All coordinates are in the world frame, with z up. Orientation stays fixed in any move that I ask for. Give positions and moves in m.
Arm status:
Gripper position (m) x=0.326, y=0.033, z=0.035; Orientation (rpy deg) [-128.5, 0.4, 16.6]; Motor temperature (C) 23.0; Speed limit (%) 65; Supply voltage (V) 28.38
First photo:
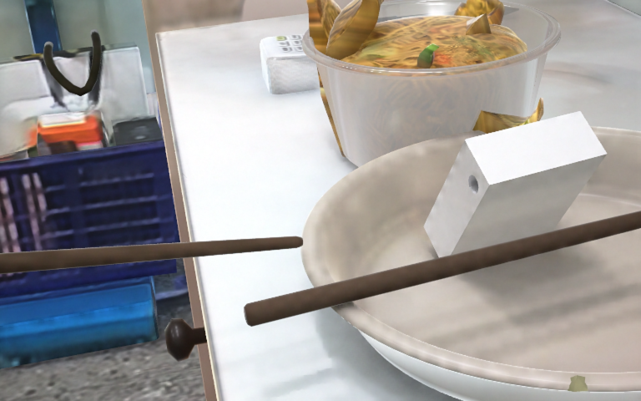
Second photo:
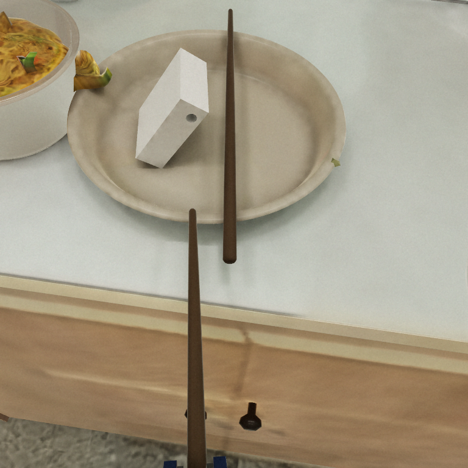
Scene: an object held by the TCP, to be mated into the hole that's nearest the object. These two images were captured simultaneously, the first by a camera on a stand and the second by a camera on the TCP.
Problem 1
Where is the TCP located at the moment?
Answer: x=0.326, y=0.033, z=0.035

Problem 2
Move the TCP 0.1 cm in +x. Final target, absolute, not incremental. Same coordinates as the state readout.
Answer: x=0.327, y=0.033, z=0.035
